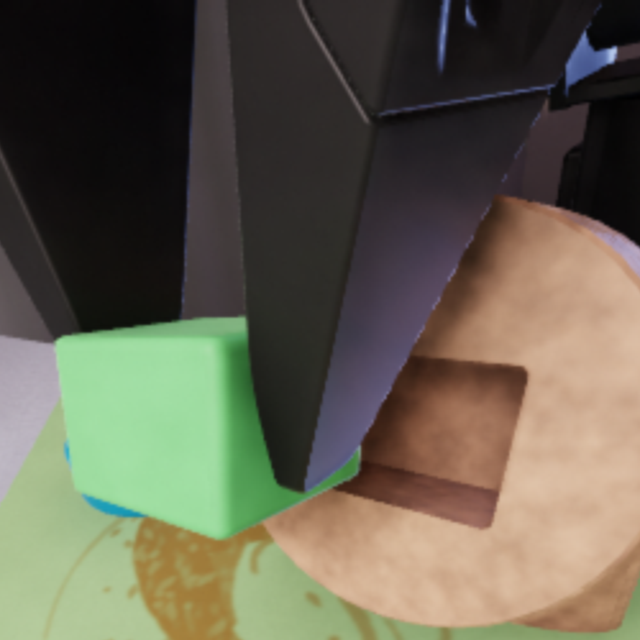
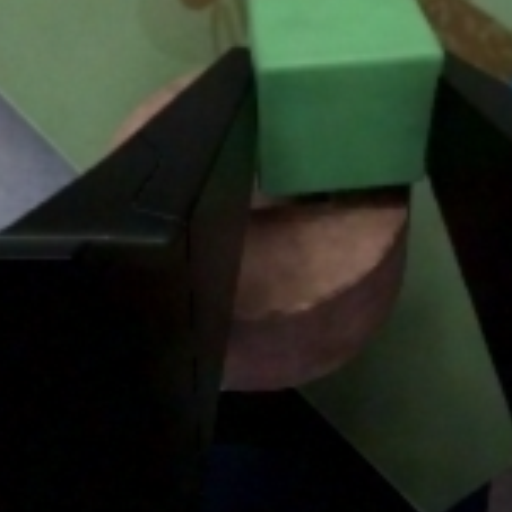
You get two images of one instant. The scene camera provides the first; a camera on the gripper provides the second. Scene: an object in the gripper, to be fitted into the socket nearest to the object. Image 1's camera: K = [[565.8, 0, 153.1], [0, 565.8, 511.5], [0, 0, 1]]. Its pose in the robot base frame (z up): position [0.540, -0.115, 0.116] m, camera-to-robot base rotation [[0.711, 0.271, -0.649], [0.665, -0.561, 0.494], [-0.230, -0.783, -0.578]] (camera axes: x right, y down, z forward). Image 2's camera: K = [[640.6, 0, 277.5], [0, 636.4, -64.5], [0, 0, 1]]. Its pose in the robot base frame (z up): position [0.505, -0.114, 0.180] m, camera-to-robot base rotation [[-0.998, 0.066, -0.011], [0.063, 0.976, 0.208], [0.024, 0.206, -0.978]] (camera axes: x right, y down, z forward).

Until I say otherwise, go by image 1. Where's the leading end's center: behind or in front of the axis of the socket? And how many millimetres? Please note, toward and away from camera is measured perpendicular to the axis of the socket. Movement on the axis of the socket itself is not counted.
10 mm behind
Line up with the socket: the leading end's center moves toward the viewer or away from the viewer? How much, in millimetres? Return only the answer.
10 mm toward
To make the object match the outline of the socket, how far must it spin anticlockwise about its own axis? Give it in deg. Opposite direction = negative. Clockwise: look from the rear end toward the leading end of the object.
-4
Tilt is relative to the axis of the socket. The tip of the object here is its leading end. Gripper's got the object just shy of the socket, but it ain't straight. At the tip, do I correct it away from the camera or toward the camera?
Away
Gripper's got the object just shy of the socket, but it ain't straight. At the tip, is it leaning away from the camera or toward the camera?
Toward
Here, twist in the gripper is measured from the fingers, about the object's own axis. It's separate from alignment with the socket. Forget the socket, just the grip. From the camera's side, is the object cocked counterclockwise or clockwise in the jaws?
counterclockwise
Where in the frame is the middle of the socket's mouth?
(395, 433)
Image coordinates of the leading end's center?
(276, 391)
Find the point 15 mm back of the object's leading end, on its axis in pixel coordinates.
(202, 411)
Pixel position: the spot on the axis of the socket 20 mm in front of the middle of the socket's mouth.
(320, 468)
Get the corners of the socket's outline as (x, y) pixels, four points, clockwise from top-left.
(312, 346), (531, 366), (490, 531), (299, 480)
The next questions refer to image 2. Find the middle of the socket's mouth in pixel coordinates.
(253, 159)
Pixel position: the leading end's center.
(331, 144)
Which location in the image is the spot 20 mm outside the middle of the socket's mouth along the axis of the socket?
(245, 78)
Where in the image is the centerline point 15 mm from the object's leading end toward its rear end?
(336, 78)
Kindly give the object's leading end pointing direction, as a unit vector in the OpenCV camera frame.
[0.00, 0.88, 0.48]
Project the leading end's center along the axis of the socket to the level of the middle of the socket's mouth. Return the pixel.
(332, 177)
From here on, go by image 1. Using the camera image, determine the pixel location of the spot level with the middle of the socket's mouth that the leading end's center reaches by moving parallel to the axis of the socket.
(308, 382)
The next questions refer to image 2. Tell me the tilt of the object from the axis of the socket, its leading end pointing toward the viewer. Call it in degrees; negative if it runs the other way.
1
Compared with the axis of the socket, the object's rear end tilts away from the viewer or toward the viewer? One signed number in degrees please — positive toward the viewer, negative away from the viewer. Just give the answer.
-1
